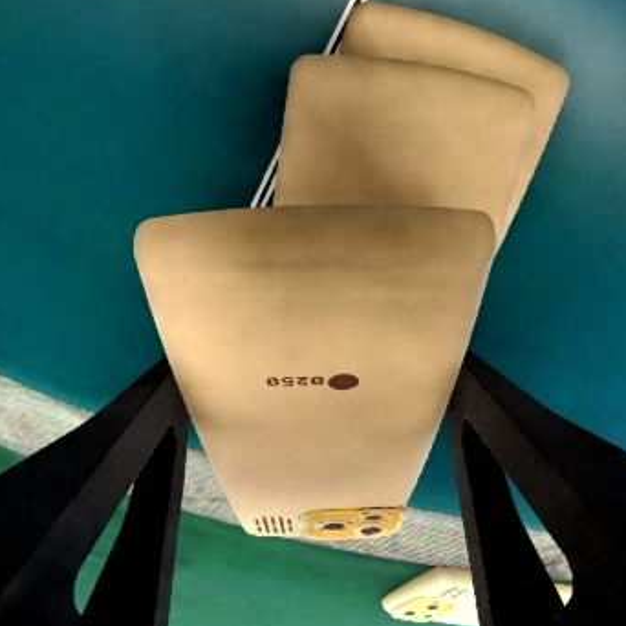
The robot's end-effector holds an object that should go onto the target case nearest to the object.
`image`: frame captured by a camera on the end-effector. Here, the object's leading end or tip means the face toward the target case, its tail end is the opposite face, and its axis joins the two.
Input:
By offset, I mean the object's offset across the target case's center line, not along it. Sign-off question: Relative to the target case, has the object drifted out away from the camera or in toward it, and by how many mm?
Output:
Out away from the camera, 7 mm

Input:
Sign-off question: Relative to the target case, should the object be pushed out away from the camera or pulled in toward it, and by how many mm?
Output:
In toward the camera, 7 mm

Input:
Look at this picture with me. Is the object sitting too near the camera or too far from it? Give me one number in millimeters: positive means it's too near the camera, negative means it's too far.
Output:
-7 mm

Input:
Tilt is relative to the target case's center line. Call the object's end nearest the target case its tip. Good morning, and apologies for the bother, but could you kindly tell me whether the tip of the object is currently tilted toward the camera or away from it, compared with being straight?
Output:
Toward

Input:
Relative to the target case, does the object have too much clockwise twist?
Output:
No.

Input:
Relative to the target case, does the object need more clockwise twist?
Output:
Yes.

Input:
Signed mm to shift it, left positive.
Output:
-14 mm
